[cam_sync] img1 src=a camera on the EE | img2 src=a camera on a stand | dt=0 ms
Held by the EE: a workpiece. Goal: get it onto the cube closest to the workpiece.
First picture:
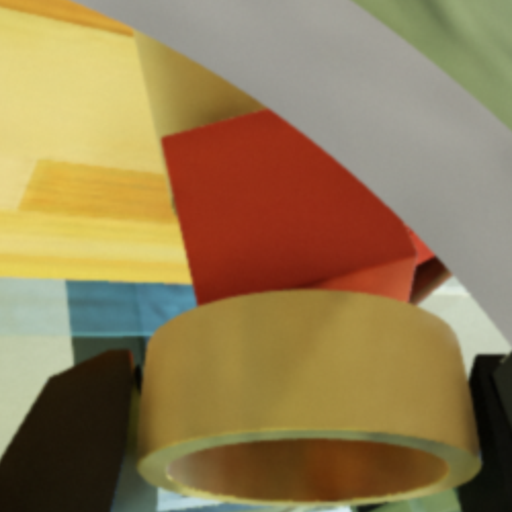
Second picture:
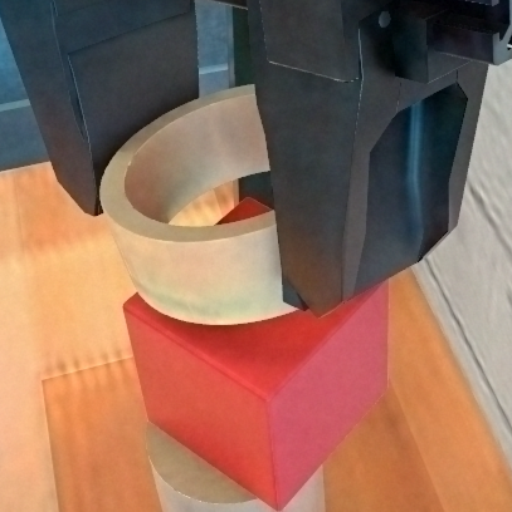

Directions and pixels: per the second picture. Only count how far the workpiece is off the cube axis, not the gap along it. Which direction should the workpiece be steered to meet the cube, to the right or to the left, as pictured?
It should be steered to the left.

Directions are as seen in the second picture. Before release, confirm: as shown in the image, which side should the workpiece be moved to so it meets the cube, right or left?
Left

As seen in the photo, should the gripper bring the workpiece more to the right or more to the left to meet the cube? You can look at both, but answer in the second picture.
It should bring it more to the left.

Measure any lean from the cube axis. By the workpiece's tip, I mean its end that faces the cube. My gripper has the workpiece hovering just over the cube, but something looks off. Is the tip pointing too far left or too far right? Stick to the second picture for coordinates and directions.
Too far right.

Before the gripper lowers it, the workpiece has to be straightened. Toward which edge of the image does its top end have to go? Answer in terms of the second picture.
Right

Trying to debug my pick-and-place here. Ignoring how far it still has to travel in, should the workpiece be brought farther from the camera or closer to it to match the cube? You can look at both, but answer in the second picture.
Closer

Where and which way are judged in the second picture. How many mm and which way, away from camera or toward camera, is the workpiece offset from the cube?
6 mm away from the camera.

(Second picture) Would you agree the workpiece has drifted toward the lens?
No

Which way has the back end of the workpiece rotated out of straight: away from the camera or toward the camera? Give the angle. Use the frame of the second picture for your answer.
Away from the camera, 11°
